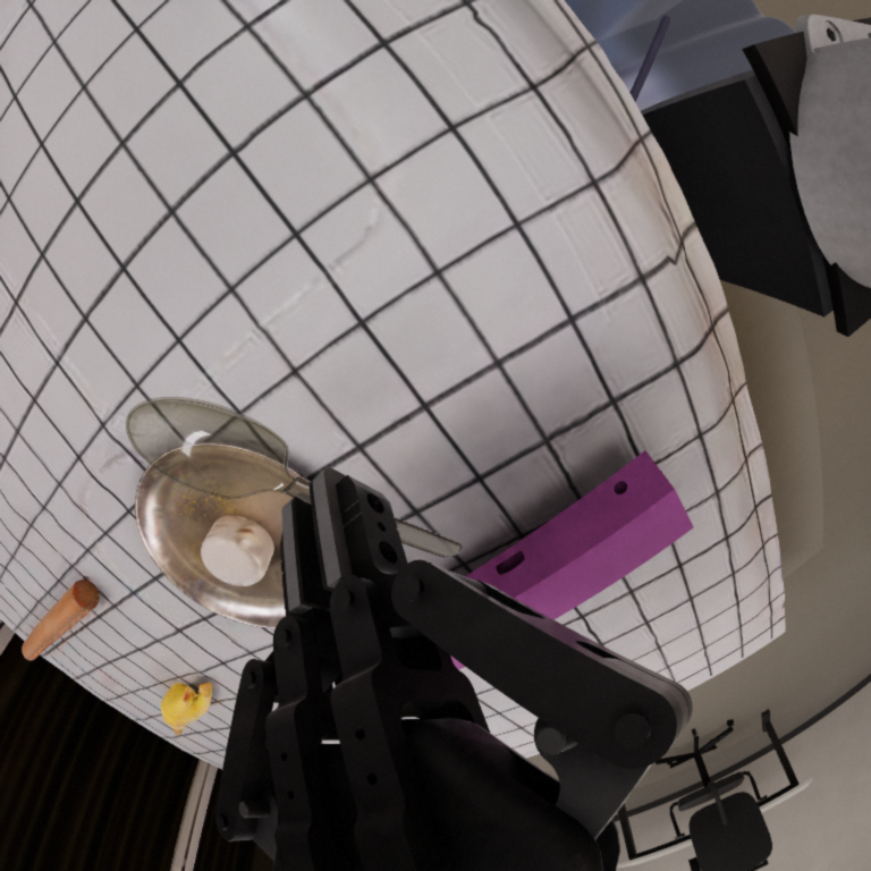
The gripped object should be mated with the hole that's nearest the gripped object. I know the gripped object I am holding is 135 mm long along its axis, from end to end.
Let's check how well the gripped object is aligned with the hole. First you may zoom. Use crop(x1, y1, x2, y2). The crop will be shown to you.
crop(400, 460, 600, 660)
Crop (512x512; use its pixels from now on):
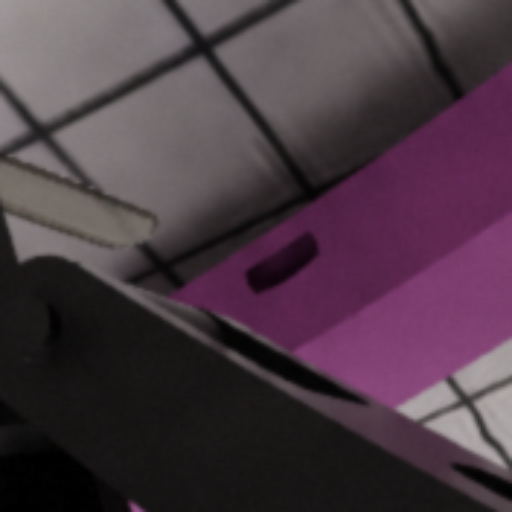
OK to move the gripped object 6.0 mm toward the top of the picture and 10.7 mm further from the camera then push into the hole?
Not yet. That move goes the wrong way. Swing the gripped object's back end 3 degrees toward the top of the picture and 5 degrees further from the camera, pivoting on its leading end. Move the gripped object 6.0 mm toward the top of the picture and 10.7 mm nearer to the camera. Then guide it straight in.
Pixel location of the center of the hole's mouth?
[282, 265]
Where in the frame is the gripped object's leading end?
[146, 237]
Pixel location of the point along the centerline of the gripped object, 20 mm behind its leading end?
[71, 209]
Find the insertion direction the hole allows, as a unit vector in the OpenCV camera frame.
[0.63, 0.48, 0.61]
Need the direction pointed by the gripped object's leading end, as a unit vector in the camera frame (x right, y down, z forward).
[0.60, 0.41, 0.69]
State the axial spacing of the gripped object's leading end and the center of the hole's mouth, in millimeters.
22.9
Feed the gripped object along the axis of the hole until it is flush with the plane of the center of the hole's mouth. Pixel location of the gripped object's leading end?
[223, 273]
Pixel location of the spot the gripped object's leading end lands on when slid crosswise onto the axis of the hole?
[208, 226]
